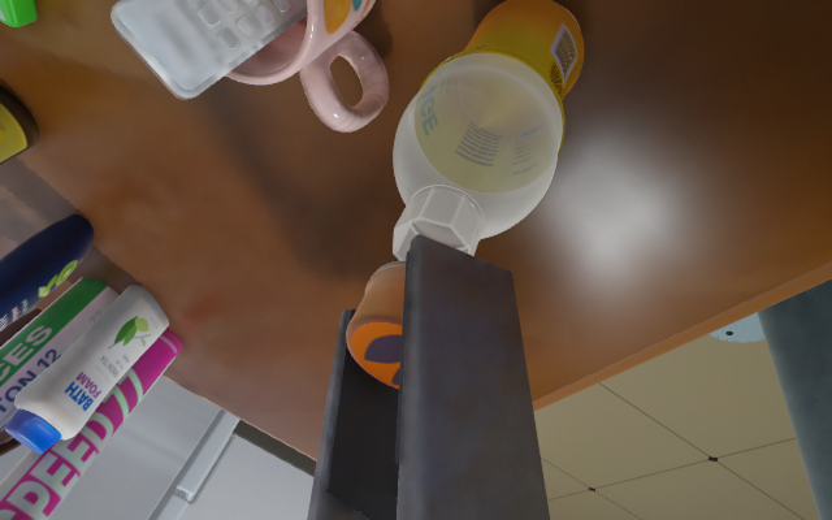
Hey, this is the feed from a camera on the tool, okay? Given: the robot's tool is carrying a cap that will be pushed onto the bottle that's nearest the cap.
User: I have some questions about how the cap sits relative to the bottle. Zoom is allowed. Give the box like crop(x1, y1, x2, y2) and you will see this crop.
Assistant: crop(340, 170, 580, 410)
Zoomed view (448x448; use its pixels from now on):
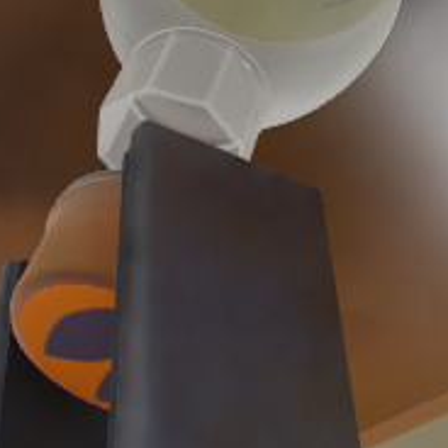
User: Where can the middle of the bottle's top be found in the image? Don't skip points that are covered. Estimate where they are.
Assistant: (169, 152)
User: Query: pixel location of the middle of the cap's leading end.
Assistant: (155, 251)
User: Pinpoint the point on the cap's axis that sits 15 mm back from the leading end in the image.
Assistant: (121, 325)
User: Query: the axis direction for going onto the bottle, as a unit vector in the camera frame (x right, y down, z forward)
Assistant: [0.29, -0.66, 0.70]
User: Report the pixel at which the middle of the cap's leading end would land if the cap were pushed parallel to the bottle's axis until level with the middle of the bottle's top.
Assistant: (195, 148)
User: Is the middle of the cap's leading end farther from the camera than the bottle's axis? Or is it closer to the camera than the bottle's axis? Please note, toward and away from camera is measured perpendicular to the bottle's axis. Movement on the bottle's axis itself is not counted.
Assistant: closer
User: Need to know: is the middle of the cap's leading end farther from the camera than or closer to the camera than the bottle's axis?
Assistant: closer
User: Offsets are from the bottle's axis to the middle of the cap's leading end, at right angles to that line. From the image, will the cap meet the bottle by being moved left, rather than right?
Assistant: Yes
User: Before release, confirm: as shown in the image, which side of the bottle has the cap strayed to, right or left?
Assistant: Right
